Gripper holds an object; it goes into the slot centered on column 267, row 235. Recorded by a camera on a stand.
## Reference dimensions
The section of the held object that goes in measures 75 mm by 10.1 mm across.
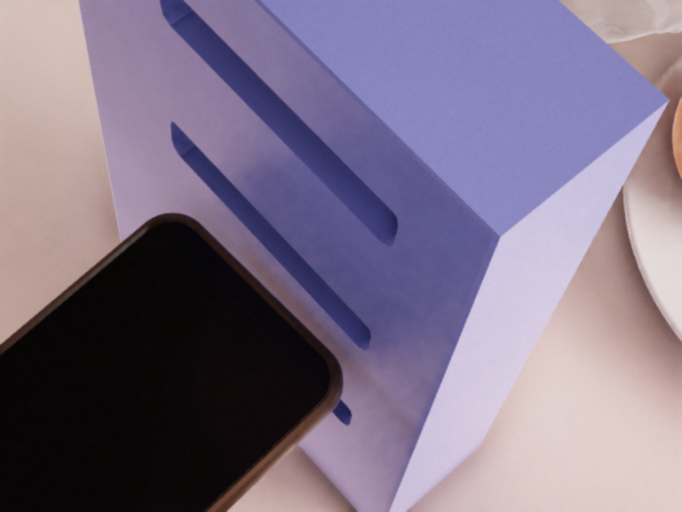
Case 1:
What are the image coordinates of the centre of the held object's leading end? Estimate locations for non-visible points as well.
x=265, y=289

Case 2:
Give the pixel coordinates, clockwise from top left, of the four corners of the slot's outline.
x=169, y=118, x=372, y=331, x=366, y=355, x=172, y=148

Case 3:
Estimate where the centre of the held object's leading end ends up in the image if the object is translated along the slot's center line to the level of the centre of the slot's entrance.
x=276, y=281

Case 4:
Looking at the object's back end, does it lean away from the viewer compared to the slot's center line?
Yes

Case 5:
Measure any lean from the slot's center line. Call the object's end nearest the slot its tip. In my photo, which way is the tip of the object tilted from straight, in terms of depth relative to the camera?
Toward the camera

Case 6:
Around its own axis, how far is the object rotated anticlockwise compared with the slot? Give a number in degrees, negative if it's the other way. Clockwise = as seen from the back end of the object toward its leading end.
0

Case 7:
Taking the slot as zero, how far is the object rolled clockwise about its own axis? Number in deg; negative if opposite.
0

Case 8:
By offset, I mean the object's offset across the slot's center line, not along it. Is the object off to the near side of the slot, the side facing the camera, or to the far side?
far

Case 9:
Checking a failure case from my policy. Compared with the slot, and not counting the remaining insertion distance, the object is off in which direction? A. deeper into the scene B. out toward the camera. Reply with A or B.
A

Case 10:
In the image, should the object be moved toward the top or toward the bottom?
Top

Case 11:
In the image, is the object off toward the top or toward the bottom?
Bottom

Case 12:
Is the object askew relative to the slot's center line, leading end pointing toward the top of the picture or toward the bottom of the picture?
Up

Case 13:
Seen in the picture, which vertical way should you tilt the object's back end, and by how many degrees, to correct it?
Up, 4°
